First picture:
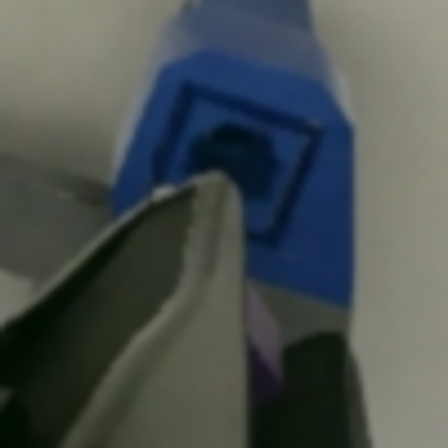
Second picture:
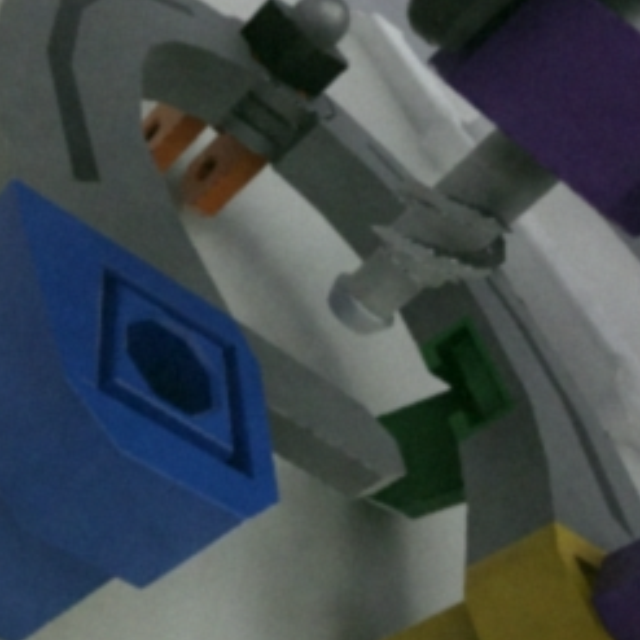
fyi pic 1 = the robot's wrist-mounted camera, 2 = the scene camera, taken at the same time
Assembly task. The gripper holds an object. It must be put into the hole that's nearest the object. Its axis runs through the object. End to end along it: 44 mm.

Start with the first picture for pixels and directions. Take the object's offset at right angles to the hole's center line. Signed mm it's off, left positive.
7.9 mm

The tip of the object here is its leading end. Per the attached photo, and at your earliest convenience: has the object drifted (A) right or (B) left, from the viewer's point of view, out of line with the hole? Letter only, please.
B

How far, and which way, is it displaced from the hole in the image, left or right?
7.9 mm left

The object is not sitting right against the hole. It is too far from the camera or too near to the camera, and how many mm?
Too near to the camera, by 3.5 mm.

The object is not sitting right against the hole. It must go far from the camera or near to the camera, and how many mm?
Far from the camera, by 3.5 mm.

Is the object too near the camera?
Yes

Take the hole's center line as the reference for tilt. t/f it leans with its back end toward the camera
false

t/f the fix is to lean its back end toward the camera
true
